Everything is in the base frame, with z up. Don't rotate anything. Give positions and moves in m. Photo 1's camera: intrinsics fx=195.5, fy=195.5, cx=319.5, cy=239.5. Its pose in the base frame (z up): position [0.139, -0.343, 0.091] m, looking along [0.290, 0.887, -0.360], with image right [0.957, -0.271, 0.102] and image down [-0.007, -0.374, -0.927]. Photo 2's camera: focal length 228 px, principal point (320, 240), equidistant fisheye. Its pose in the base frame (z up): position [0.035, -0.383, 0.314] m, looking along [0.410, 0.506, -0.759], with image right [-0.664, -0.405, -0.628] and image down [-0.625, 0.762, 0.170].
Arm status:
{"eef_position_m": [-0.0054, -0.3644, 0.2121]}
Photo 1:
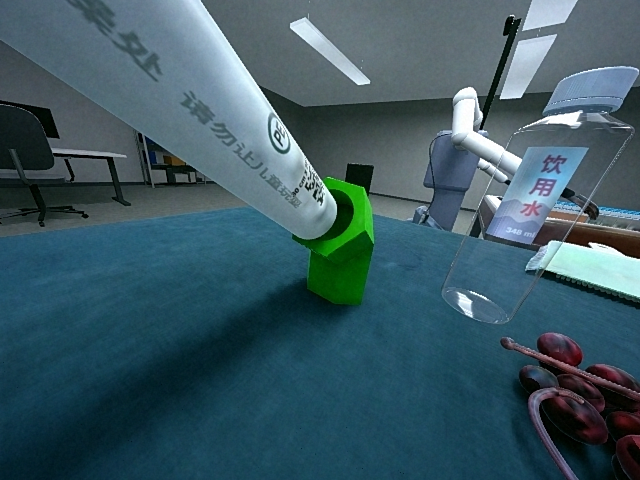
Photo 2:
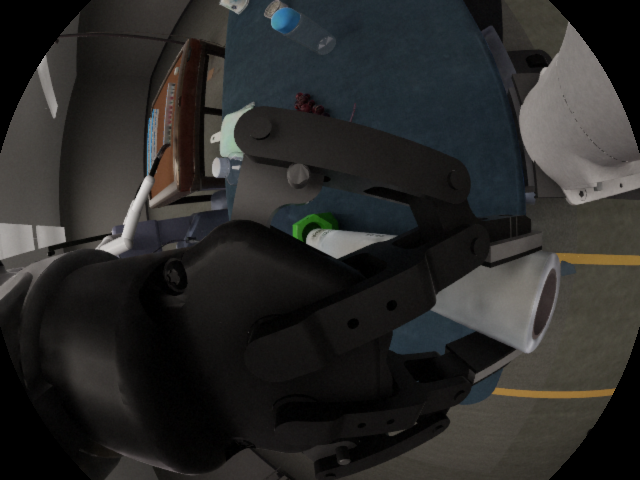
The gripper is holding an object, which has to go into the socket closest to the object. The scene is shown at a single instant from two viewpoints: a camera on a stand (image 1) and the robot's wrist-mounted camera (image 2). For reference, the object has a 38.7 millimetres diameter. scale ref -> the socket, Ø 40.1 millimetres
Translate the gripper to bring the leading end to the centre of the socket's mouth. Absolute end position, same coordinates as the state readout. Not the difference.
[0.0032, -0.3703, 0.2146]
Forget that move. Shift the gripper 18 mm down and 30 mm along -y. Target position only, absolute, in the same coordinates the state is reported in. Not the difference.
[-0.0054, -0.3944, 0.1941]
